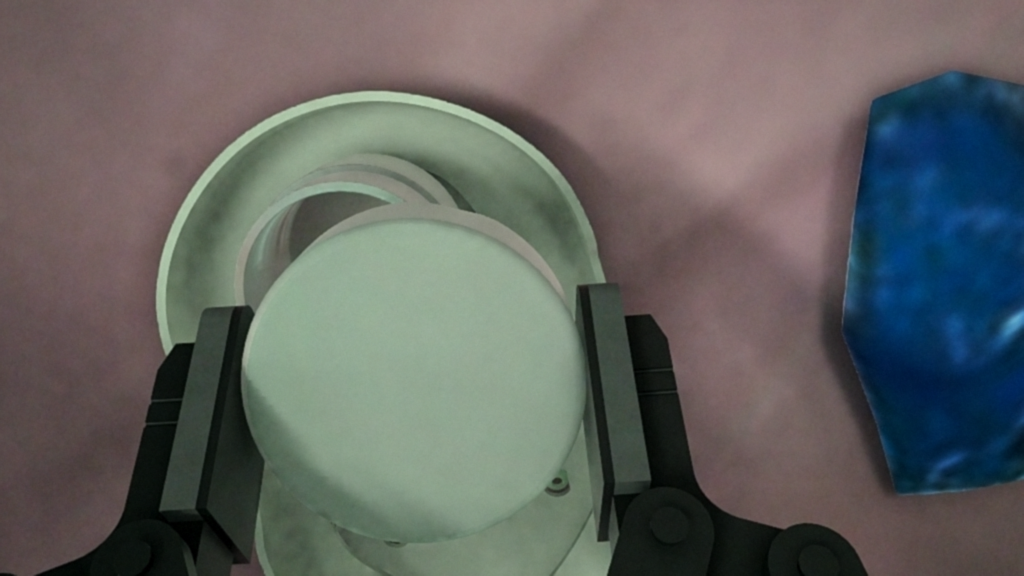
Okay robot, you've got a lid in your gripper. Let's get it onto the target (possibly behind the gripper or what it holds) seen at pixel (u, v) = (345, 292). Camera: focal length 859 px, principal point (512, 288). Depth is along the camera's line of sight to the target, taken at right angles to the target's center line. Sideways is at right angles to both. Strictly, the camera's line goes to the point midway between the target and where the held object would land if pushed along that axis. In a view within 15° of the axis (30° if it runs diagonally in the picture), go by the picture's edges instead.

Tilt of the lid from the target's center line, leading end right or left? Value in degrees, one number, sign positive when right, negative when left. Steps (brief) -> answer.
Leading end at (423, 353)
10 mm back along its center line: (418, 372)
If it were straight, that would be at (418, 372)
The difference has a component of 0.5 px right
At about 5.9 px/mm, that's 0.5 / 5.9 = 0.1 mm
Its tail end leans asin(0.1 / 10) = 1° that way, so its leading end points left
=> -1
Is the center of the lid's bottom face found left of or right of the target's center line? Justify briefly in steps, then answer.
Leading end at (423, 353), target at (345, 292)
Gap along the axis ≈ 23.0 mm
Pushed straight on, it lands at (431, 318)
Its miss has a component of 88.9 px right
Scale that way ≈ 4.9 px/mm
Offset = 88.9 / 4.9 = 18.1 mm
=> Right
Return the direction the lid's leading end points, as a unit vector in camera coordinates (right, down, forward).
[-0.03, -0.25, 0.97]
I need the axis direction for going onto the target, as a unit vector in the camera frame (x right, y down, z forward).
[-0.02, -0.24, 0.97]
